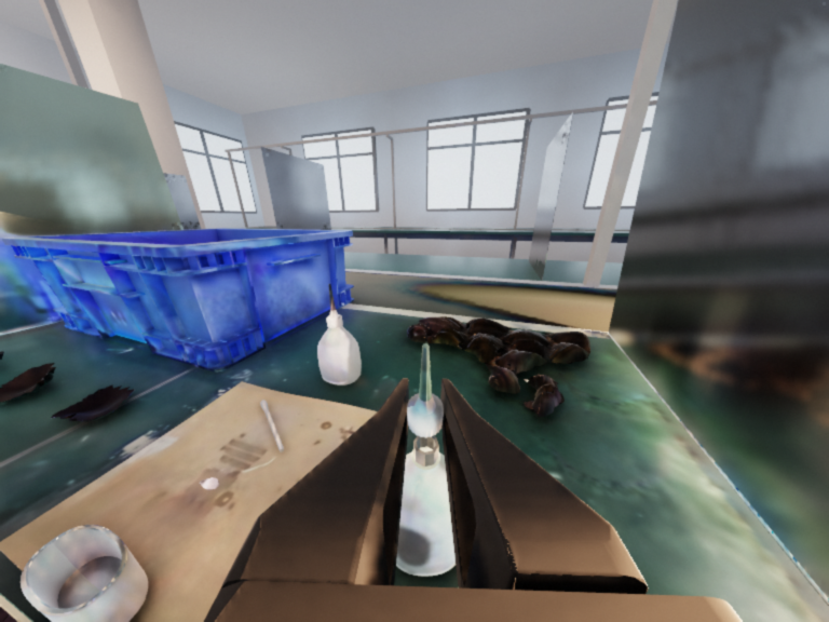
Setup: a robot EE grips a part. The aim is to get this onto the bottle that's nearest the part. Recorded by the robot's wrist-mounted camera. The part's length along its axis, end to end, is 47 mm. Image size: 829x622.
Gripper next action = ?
Swing the part's back end 15° away from the camera, pivoting on its leading end. Move the part 1.7 mm away from the camera. Then guide it straight on.
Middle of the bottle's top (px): [426, 443]
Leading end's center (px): [425, 420]
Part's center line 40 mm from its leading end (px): [425, 359]
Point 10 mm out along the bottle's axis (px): [426, 427]
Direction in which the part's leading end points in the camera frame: [0.02, 0.80, 0.60]
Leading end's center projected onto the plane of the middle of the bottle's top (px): [424, 446]
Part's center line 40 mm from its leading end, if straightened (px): [426, 341]
